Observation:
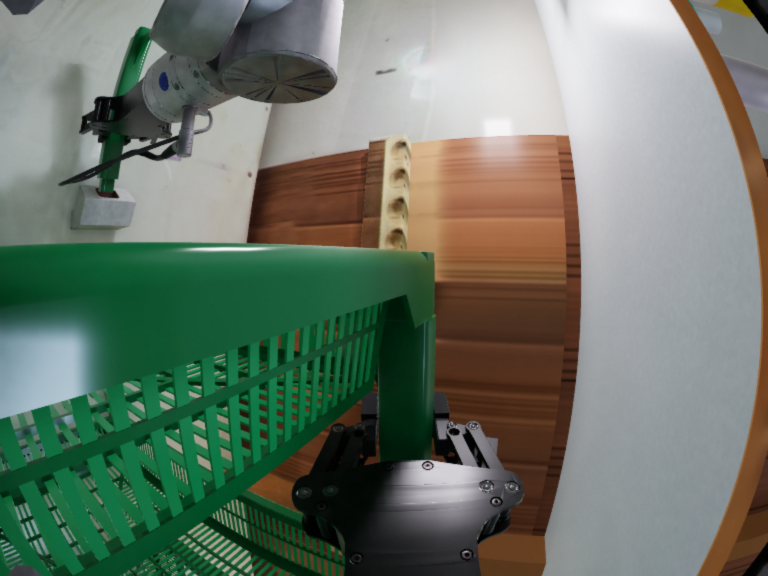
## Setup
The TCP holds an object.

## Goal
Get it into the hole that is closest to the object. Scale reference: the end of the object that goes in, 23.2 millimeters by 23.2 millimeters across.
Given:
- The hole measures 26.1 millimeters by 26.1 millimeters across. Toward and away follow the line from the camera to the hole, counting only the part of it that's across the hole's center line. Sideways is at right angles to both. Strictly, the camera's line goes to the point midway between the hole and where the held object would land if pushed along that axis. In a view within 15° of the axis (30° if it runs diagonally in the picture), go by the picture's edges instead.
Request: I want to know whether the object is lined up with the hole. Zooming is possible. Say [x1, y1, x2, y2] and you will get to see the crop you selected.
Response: [70, 140, 170, 240]
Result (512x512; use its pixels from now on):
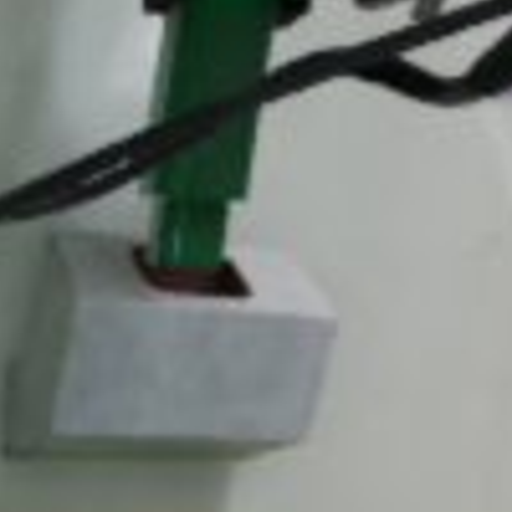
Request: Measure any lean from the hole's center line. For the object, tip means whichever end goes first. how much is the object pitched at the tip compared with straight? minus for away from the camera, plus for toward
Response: +18°
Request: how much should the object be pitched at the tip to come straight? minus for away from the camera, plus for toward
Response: -18°
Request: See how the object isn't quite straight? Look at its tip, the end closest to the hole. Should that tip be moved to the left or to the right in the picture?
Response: Left
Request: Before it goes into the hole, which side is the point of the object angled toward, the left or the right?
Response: It's angled toward the right.
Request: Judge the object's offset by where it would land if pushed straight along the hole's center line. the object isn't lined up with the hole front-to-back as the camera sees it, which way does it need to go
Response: back, away from the camera
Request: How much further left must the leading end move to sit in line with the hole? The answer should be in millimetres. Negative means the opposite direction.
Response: -2.1
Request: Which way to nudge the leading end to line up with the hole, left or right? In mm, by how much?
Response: 2.1 mm right
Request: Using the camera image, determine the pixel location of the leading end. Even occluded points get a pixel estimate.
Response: (183, 265)
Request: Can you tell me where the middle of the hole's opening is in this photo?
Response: (190, 271)
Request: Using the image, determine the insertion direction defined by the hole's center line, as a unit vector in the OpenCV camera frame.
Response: [-0.50, 0.82, 0.28]
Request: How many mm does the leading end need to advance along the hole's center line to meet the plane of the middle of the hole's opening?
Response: 5.2 mm
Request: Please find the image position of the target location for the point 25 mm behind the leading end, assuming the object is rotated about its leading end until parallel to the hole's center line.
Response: (214, 154)
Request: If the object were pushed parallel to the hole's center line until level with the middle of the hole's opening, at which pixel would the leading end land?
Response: (177, 287)
